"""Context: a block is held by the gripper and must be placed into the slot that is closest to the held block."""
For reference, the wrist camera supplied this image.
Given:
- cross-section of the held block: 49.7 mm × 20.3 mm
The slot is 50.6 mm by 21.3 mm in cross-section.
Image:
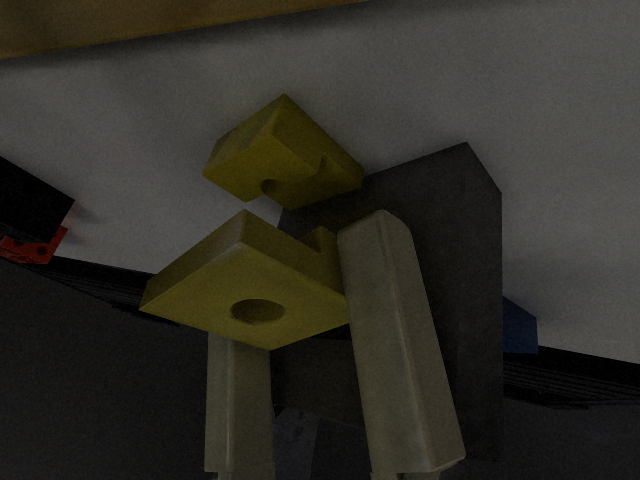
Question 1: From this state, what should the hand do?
Roll the block 17 degrees clockwise, as seen from its back end. Shift the block 2.5 mm up in the image. Then push it straight in.

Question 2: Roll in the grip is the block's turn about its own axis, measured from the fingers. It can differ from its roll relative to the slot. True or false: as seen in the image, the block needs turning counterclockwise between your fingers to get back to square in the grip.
False

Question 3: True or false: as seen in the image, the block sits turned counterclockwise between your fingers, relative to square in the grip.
True

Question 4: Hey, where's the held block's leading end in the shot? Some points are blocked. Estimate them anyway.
(317, 307)

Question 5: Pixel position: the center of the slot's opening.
(341, 311)

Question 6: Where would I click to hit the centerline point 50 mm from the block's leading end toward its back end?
(192, 250)

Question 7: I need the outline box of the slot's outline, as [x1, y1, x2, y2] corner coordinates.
[292, 281, 402, 343]

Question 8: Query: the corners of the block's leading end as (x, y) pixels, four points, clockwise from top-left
(273, 303), (370, 257), (377, 313), (269, 351)

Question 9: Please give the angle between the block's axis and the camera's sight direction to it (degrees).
49 degrees

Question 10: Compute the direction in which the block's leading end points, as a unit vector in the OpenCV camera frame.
[0.68, 0.43, 0.59]

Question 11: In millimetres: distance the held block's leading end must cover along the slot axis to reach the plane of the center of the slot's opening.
12.5 mm

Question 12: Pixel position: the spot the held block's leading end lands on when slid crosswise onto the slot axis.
(319, 301)

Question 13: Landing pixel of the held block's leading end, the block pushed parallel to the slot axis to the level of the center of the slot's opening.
(339, 317)
